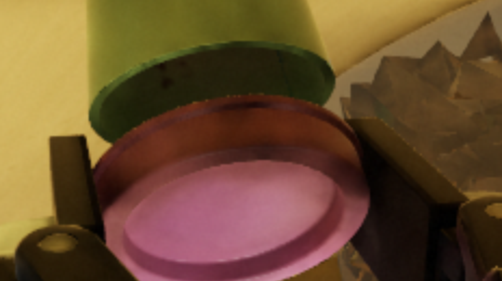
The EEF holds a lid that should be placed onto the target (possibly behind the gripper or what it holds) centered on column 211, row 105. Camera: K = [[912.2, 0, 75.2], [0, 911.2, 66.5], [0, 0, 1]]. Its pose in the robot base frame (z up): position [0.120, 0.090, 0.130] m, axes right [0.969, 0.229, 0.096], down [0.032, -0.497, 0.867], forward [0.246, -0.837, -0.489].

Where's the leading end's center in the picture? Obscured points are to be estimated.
(222, 183)
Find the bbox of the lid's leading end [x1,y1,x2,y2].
[85, 93, 360, 255]
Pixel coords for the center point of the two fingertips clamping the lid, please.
(211, 172)
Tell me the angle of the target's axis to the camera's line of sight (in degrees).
64.4°
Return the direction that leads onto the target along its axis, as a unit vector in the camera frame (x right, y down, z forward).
[-0.10, -0.87, 0.49]
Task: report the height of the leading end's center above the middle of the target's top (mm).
13.9 mm
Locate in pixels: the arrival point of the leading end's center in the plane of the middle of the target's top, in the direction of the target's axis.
(209, 113)
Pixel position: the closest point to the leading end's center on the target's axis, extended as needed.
(224, 176)
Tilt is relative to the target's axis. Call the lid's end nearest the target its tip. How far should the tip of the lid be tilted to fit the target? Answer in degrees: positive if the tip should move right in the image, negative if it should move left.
+2.3°
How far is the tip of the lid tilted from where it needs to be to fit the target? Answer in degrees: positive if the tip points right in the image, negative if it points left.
-2.3°
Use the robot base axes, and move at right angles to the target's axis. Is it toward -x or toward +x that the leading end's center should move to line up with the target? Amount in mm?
-x, 0.8 mm
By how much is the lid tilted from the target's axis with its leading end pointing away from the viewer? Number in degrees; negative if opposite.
+12.3
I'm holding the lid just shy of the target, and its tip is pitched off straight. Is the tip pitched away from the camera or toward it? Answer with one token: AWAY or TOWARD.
AWAY
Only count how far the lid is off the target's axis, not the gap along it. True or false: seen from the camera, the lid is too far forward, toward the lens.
False
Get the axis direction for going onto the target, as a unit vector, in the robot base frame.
[0.00, 0.00, -1.00]
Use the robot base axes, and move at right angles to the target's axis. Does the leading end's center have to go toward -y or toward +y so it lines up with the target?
+y
